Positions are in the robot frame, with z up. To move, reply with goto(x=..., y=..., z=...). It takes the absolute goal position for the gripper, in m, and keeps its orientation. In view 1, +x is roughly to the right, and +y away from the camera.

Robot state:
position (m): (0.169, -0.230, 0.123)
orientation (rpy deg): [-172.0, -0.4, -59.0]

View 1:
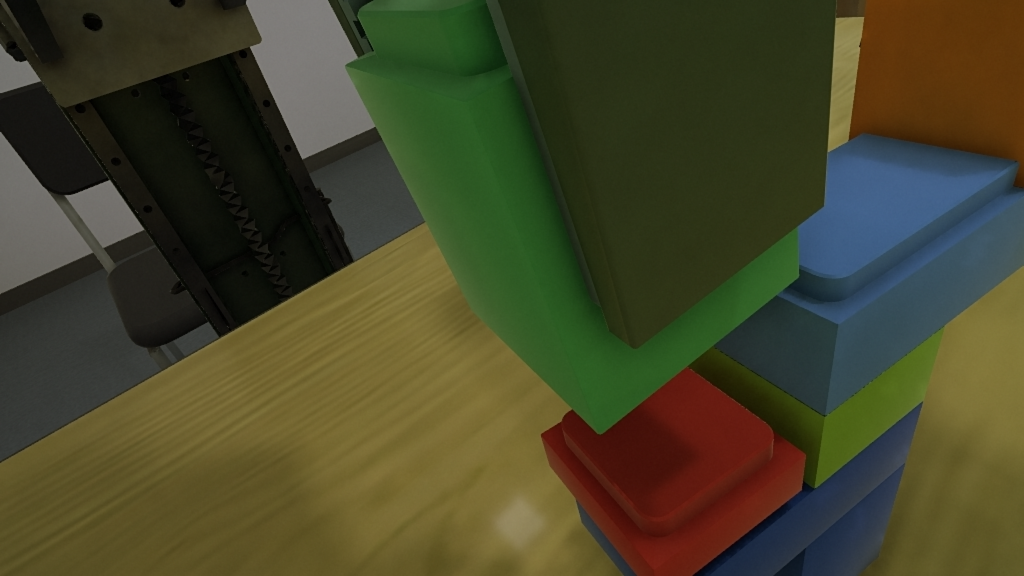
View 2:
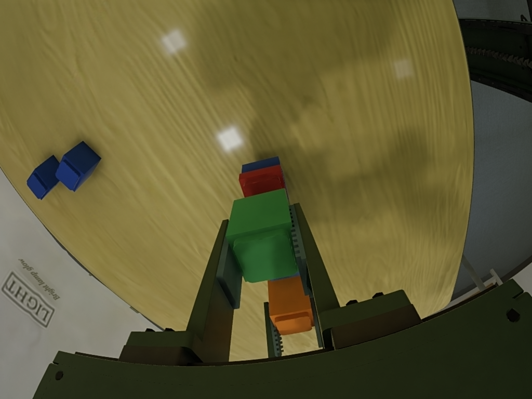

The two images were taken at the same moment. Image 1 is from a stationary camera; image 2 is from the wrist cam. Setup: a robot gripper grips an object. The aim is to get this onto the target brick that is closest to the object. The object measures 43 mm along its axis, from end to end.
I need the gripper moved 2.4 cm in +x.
goto(x=0.193, y=-0.230, z=0.123)
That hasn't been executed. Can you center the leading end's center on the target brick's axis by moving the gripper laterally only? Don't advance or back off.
goto(x=0.173, y=-0.228, z=0.123)
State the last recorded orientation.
[-172.0, -0.4, -59.0]
